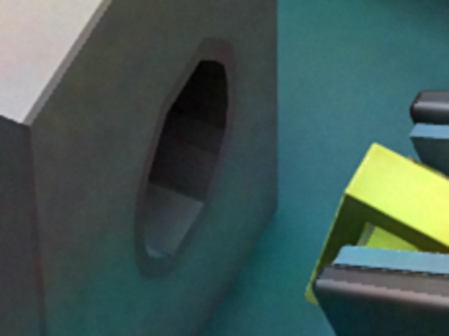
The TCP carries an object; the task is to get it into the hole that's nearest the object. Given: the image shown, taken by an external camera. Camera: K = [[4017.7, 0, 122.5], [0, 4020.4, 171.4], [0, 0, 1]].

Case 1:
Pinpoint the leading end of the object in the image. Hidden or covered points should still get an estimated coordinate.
[337, 221]
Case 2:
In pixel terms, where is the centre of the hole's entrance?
[186, 159]
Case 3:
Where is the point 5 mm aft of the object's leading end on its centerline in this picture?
[375, 241]
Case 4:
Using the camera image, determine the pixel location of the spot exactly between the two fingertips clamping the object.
[402, 250]
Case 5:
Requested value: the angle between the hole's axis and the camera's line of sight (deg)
74
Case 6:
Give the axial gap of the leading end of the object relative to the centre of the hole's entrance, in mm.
22
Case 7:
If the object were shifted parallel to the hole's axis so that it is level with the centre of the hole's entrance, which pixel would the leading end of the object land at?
[168, 154]
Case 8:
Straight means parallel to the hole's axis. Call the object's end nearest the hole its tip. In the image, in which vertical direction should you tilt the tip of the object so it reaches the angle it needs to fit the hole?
Down
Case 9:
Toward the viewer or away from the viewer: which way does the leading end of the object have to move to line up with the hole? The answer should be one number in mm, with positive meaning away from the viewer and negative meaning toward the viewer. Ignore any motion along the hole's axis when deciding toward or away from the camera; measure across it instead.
8
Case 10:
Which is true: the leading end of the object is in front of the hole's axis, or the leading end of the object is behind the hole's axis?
In front
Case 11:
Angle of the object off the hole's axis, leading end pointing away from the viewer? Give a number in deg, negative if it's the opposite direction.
-10
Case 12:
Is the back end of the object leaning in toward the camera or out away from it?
away
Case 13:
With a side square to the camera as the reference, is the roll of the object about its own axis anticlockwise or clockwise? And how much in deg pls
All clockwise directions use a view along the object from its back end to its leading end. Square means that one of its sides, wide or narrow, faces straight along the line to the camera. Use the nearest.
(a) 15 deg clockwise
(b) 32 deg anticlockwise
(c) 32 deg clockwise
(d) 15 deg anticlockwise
c
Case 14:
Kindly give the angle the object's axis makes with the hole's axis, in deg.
12
